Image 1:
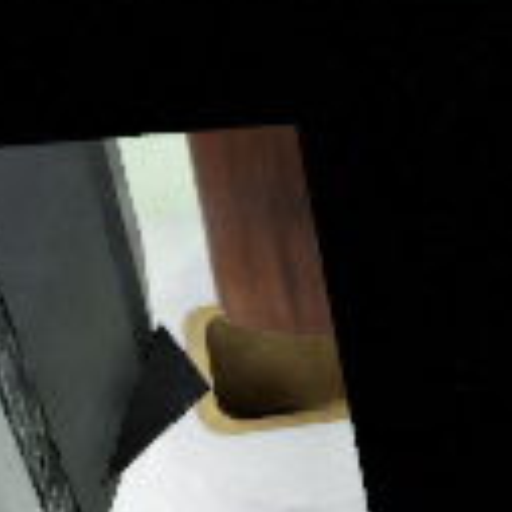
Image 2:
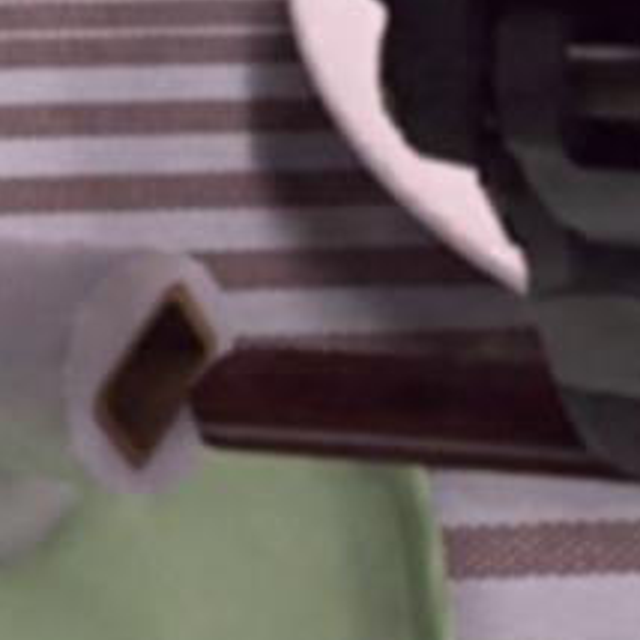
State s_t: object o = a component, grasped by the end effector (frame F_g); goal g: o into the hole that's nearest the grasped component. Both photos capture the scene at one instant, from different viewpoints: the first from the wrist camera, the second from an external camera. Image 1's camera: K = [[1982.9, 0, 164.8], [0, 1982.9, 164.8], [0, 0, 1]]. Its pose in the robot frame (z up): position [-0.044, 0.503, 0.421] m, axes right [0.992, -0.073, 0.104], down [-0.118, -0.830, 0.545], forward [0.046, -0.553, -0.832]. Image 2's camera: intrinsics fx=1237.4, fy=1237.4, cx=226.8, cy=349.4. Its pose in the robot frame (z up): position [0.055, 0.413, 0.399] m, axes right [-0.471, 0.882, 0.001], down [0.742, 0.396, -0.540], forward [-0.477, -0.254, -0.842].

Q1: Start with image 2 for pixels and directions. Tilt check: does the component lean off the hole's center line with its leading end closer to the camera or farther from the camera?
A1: Closer
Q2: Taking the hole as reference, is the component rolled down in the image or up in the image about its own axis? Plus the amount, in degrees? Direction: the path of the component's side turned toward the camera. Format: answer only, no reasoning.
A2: 19 deg up
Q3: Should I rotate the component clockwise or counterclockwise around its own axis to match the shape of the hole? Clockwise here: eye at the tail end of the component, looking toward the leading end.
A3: Counterclockwise
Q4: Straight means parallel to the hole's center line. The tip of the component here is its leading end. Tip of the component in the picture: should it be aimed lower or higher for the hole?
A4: higher
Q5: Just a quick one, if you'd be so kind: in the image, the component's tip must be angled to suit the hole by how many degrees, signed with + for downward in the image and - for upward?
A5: -5°
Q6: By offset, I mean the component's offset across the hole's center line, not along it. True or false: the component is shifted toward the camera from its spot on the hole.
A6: False
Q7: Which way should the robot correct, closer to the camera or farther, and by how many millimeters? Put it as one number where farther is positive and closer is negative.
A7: -2.4 mm
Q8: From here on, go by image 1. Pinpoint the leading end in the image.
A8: (298, 304)
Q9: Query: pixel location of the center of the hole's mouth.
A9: (300, 358)
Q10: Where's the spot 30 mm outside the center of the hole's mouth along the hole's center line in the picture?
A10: (311, 228)
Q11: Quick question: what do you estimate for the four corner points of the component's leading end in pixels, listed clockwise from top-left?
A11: (243, 264), (364, 277), (354, 346), (230, 332)
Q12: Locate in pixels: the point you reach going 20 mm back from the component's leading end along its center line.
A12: (284, 216)
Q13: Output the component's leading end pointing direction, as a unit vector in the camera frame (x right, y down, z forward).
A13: [0.13, 0.50, 0.86]
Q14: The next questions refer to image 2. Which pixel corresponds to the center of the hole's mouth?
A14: (157, 374)
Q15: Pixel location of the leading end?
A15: (208, 395)
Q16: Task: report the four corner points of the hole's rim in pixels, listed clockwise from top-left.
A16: (173, 290), (210, 351), (142, 459), (99, 401)
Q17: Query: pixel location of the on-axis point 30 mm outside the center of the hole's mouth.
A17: (338, 406)
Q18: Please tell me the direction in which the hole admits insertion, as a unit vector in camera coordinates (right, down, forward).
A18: [-0.79, -0.12, 0.60]
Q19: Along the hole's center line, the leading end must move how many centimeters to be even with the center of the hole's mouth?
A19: 0.75 cm
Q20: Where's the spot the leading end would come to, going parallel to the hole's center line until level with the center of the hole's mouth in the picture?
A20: (166, 387)
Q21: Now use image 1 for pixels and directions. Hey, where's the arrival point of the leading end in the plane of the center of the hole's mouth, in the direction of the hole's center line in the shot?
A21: (295, 335)
